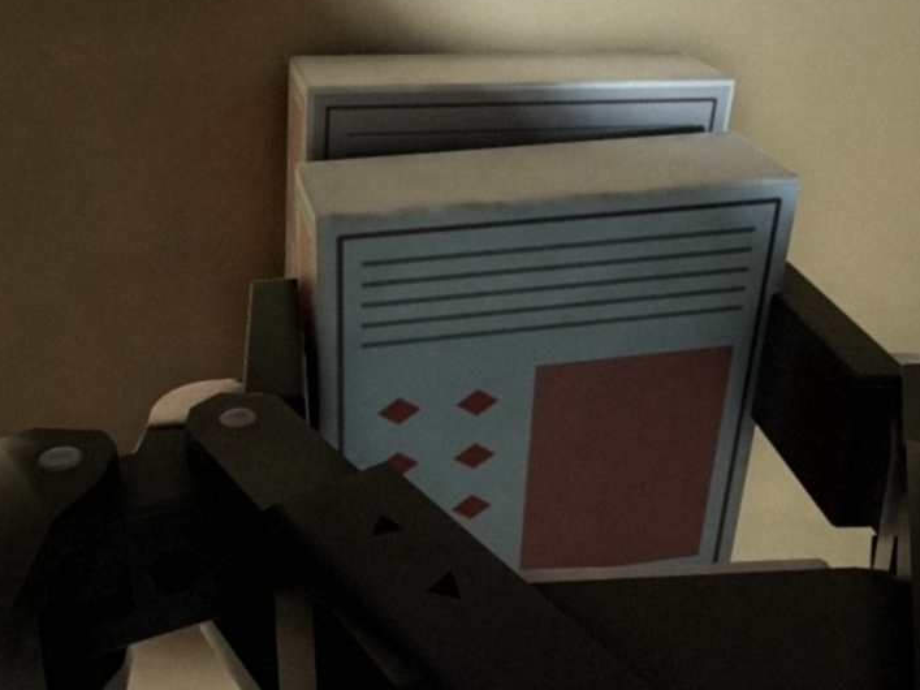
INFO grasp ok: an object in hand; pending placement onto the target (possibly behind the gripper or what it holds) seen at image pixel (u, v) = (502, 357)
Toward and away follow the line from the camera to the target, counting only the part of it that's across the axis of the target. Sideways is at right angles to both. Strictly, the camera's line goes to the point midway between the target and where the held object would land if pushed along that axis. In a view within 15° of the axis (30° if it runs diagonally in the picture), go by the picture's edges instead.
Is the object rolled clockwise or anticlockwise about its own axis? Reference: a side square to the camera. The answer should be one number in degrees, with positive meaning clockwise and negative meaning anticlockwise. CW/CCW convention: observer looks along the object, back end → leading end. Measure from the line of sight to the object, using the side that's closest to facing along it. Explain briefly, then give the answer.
Across its leading end, its midline runs from [300, 430] to [694, 386]
Square to the camera, that would run from [323, 502] to [686, 311]
So it's rolled about 27° clockwise
Answer: +27
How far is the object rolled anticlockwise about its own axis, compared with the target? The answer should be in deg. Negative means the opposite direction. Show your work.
Across its leading end, its midline runs from [300, 430] to [694, 386]
Matched to the target, that would run from [300, 422] to [693, 394]
So it's rolled about 3° anticlockwise
Answer: +3
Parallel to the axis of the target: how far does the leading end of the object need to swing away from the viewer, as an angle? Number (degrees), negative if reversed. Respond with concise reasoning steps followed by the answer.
If it were straight, the object would be seen about 38° from end-on
It's seen about 40° from end-on
Its back end leans 40 - 38 = 2° away from the viewer, so its leading end points toward the viewer
Answer: +2
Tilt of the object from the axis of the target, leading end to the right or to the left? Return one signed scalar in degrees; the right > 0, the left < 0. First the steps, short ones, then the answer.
Leading end at [503, 407]
10 mm back along its center line: [524, 446]
If it were straight, that would be at [524, 444]
The difference has a component of 1.6 px to the left
At about 6.64 px/mm, that's 1.6 / 6.64 = 0.2 mm
Its back end leans asin(0.2 / 10) = 1° that way, so its leading end points to the right
Answer: +1
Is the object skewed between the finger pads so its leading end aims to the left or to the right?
left
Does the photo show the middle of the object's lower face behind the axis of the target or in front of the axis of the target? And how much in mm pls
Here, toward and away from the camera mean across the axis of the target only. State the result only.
6.2 mm behind
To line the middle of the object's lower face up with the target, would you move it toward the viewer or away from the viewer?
toward
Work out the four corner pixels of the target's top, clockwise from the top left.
[305, 84], [740, 77], [655, 567], [292, 603]
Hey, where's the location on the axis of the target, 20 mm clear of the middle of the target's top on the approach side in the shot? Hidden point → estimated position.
[547, 427]
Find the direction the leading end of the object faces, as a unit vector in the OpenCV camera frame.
[-0.17, -0.40, 0.90]
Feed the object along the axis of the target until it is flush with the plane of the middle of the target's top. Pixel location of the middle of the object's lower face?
[497, 397]
